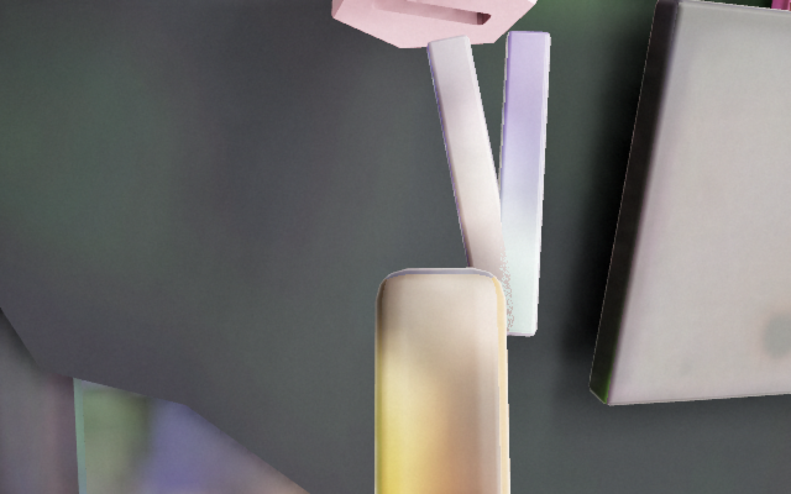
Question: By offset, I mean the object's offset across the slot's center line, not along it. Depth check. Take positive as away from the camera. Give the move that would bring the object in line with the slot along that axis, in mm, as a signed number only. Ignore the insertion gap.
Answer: +10.9
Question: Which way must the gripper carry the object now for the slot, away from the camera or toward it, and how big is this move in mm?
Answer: Away from the camera, 10.9 mm.
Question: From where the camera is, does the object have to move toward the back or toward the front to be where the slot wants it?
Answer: back
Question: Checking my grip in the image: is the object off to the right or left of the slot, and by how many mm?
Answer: Right, 8.4 mm
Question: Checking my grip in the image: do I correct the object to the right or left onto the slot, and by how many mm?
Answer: Left, 8.4 mm
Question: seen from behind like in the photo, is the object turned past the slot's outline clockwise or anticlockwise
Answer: anticlockwise
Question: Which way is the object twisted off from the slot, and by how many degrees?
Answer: Counterclockwise, 21°
